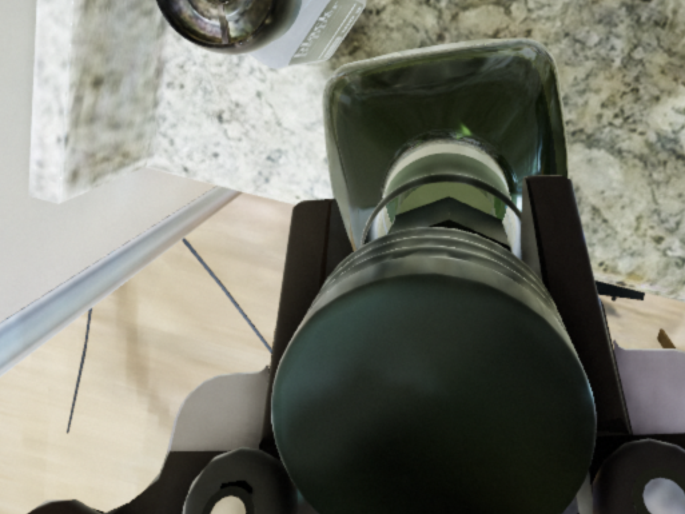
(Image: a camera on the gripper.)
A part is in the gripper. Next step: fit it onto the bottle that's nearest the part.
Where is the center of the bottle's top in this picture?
[445, 298]
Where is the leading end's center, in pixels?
[432, 346]
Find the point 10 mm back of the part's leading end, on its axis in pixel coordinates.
[430, 390]
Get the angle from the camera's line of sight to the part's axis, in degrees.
27
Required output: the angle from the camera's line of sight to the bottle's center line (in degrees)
25
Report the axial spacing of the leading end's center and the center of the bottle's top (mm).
19.7
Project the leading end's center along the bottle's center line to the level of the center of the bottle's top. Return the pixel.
[435, 281]
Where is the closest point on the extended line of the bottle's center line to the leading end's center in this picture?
[445, 366]
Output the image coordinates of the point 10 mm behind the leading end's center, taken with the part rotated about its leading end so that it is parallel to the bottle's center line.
[430, 394]
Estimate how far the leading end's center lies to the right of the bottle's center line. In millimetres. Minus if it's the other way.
-1.6
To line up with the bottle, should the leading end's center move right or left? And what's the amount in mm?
1.6 mm right
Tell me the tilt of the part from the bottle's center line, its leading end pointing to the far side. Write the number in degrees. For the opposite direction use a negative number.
3
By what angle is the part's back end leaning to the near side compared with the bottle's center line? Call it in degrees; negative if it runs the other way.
3
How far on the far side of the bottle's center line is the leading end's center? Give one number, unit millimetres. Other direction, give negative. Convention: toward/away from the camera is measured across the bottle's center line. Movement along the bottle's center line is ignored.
-2.7
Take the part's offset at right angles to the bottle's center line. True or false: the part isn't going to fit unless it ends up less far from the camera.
False
